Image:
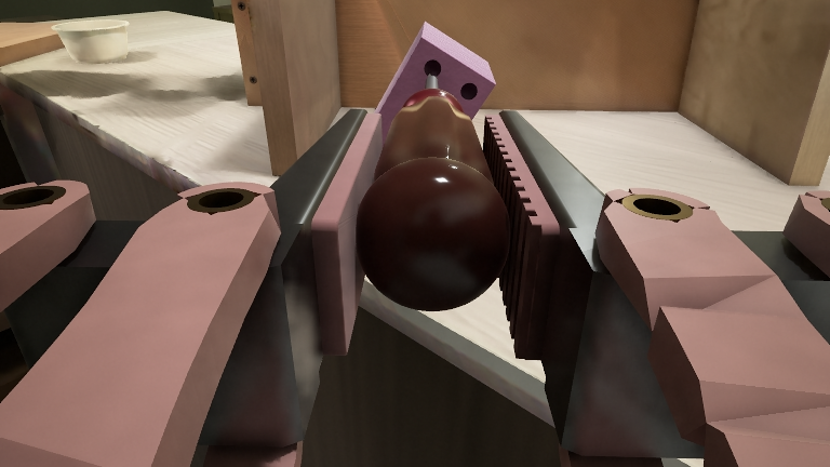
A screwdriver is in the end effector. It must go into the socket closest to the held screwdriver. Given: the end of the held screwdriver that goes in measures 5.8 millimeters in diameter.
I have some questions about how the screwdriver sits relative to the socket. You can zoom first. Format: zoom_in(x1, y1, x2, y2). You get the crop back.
zoom_in(360, 10, 470, 120)
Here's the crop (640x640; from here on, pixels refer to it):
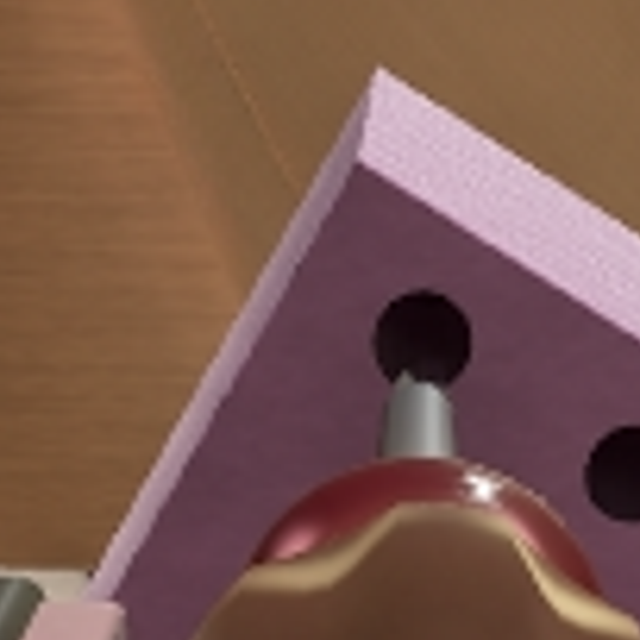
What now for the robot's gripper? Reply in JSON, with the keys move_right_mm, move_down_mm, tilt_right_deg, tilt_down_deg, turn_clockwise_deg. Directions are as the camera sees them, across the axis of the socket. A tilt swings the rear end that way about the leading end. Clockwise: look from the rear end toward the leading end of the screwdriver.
{"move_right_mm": 0.2, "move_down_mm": -1.9, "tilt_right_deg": -1, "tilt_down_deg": 6, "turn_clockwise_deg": 0}
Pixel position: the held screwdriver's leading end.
[417, 405]
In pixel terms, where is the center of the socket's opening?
[422, 342]
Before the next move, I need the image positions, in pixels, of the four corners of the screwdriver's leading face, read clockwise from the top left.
[402, 366], [454, 389], [432, 443], [380, 420]
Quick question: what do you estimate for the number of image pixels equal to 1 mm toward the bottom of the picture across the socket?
11.6
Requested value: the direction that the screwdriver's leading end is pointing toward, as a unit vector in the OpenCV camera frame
[0.03, -0.41, 0.91]
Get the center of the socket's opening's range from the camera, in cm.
27.1 cm
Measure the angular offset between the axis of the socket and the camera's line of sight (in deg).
12
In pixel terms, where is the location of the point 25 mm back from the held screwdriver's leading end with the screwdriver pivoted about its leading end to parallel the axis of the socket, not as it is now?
[411, 483]
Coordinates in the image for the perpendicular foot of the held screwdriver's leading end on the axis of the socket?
[419, 381]
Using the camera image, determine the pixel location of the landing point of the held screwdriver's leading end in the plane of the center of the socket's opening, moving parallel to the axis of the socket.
[420, 365]
